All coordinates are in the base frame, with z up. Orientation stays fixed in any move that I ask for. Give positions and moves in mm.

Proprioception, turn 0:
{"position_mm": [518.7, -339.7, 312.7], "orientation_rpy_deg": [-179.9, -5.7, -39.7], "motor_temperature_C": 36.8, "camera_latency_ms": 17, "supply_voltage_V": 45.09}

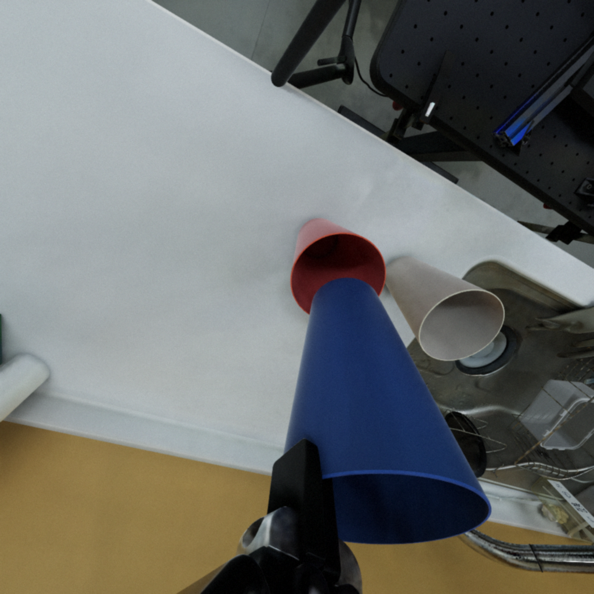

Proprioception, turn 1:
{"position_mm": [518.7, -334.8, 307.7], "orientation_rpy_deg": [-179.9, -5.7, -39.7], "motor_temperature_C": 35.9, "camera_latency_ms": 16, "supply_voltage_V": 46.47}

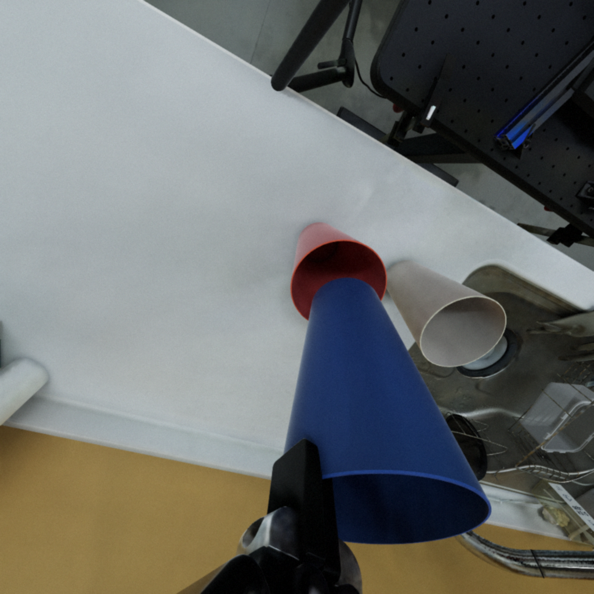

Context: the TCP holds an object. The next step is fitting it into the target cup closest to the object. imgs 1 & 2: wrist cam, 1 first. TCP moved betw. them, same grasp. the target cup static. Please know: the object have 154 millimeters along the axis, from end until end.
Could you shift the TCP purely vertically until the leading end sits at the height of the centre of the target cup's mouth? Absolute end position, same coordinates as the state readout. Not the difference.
[518.7, -334.8, 295.8]
